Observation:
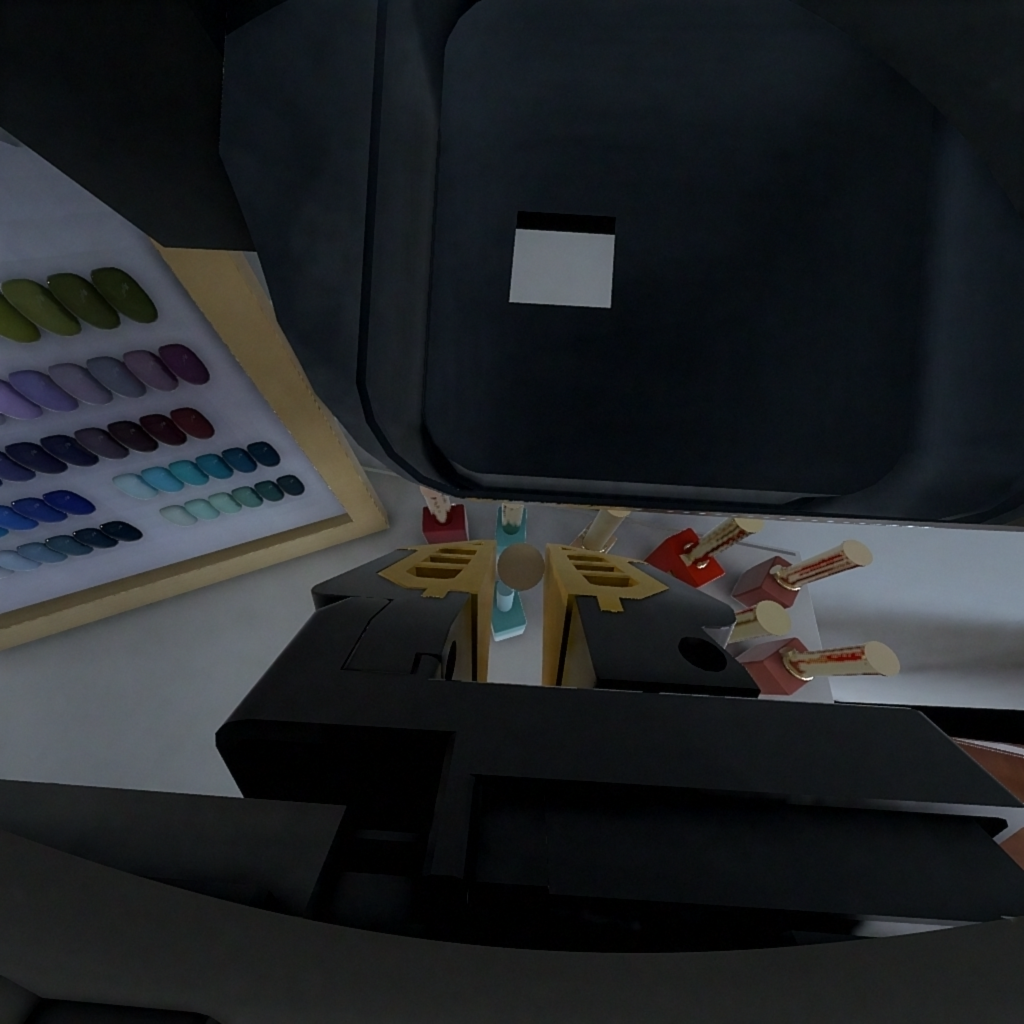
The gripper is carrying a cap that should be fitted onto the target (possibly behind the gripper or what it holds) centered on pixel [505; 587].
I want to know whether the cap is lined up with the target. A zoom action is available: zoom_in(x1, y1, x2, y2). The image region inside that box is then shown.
zoom_in(460, 530, 560, 630)
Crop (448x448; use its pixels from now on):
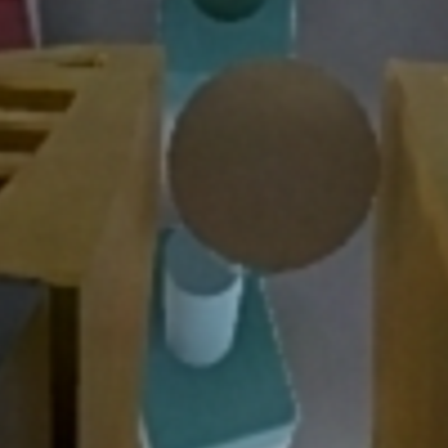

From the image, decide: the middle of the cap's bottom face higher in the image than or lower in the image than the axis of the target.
lower

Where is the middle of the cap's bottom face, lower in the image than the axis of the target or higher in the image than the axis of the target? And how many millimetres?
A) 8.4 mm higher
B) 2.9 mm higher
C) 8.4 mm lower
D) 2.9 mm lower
D

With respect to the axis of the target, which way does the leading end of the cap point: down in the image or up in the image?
up

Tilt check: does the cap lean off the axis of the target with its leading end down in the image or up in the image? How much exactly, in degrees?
13 deg up

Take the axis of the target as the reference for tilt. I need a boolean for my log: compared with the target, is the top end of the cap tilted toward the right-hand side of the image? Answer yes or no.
no

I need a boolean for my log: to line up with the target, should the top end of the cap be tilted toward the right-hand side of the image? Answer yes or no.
yes

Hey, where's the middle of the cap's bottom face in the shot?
(258, 212)

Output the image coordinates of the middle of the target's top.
(204, 257)

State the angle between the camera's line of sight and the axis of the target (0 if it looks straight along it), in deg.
15

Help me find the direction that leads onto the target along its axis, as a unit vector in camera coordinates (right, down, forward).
[-0.04, 0.47, 0.88]

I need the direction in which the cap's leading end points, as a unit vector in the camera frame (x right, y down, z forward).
[-0.01, 0.27, 0.96]

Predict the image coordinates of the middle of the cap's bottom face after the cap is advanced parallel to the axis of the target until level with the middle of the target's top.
(245, 282)

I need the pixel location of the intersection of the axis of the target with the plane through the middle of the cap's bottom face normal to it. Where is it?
(210, 183)

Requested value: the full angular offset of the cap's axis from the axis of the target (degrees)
13
